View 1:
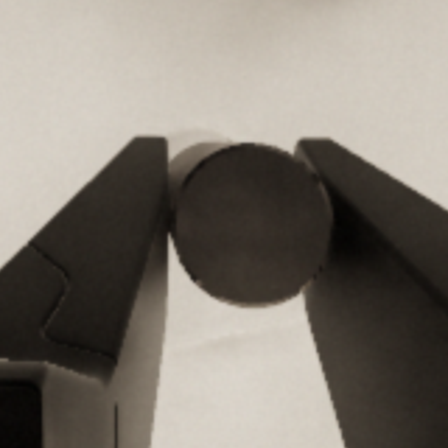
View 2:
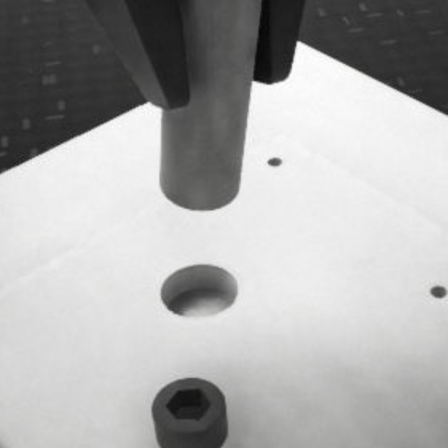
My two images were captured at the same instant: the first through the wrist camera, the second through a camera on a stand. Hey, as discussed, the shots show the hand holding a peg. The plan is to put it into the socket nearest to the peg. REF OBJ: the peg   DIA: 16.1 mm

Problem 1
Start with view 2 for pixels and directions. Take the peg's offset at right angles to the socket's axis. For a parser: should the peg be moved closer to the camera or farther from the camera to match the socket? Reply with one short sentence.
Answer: It should be moved farther from the camera.
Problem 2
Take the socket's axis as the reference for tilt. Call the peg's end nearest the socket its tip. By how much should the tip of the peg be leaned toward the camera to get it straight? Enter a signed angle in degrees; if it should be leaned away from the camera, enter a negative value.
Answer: 7°
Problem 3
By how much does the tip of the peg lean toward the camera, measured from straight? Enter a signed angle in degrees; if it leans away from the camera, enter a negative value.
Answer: -7°
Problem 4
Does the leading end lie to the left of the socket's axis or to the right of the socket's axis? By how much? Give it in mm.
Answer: 2.3 mm right
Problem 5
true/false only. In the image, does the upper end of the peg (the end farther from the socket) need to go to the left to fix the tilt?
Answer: true
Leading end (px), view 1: [211, 194]
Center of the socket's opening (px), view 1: [195, 170]
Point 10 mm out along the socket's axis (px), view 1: [203, 181]
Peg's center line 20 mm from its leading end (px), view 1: [224, 203]
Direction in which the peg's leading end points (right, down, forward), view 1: [0.01, 0.10, 0.99]
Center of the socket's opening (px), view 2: [199, 290]
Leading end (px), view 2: [199, 184]
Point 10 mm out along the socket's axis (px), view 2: [195, 256]
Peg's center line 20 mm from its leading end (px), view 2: [205, 104]
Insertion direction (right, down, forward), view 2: [0.03, 0.72, 0.70]
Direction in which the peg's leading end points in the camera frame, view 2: [-0.11, 0.64, 0.76]
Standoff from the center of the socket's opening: 30.0 mm
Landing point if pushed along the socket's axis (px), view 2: [210, 293]
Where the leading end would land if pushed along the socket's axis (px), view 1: [187, 159]
